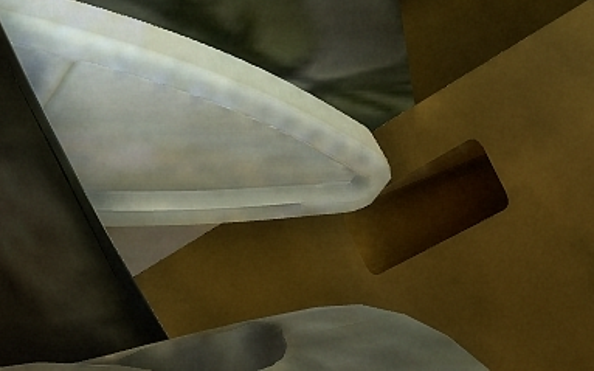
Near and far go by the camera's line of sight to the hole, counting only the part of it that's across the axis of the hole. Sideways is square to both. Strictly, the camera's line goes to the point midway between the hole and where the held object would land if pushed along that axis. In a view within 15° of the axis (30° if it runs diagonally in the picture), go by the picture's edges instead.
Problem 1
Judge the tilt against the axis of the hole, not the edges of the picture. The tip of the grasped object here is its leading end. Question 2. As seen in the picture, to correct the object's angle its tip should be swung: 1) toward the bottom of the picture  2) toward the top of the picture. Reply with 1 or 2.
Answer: 2

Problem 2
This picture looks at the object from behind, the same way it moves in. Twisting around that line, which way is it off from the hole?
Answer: Counterclockwise.

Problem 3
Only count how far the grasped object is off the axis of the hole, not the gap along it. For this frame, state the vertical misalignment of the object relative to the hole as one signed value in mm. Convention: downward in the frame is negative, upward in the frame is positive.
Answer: +2.6 mm

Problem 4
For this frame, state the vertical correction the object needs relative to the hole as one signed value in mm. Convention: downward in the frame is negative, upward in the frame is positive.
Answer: -2.6 mm

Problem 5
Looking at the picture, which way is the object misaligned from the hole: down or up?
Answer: Up
